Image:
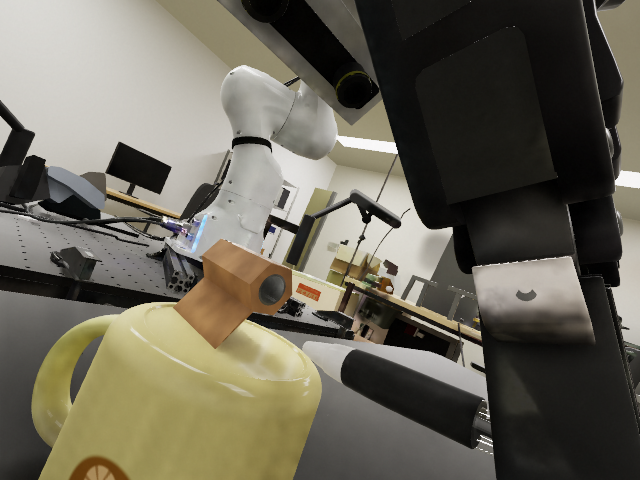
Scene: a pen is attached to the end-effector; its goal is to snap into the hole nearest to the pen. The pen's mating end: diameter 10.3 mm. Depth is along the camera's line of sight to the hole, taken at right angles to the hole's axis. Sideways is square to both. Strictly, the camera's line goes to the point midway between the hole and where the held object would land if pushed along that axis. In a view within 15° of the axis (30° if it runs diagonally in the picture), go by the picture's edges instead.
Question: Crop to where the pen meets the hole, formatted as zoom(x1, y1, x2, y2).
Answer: zoom(230, 220, 460, 450)
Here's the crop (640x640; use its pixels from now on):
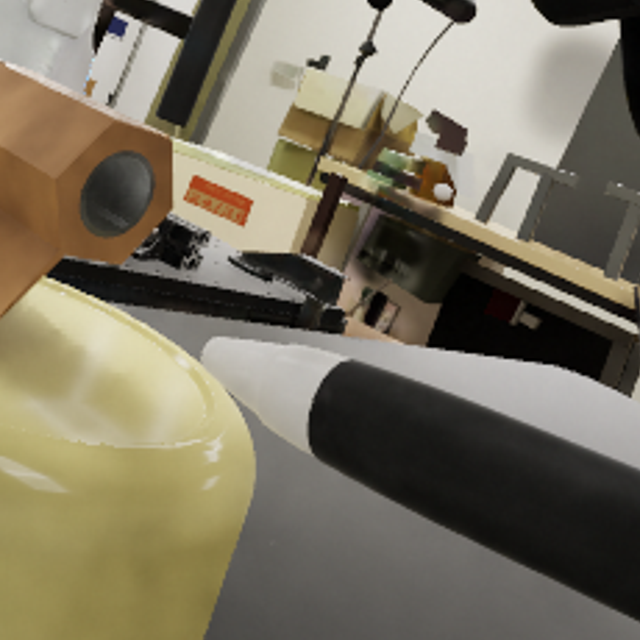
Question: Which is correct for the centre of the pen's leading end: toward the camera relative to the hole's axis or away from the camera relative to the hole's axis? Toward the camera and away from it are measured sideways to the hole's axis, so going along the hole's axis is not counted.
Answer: toward
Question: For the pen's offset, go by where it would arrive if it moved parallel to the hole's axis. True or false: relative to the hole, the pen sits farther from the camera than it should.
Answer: False
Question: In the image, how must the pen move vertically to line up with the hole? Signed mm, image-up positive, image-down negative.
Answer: +10 mm
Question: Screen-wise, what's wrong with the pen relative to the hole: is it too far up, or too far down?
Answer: It's too far down on the screen.
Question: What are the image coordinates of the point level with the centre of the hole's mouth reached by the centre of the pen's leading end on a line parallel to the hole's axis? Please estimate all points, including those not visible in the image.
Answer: (72, 255)
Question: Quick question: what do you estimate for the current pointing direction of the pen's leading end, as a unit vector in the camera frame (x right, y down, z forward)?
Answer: [-0.73, -0.09, 0.68]
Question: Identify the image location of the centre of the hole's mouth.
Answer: (118, 194)
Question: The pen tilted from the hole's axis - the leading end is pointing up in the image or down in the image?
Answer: down
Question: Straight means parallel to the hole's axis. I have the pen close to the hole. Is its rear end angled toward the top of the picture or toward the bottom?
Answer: Top
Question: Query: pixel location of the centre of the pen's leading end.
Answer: (212, 353)
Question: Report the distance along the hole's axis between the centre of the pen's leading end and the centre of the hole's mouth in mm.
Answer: 30 mm
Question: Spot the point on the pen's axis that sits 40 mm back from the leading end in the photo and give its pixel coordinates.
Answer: (534, 496)
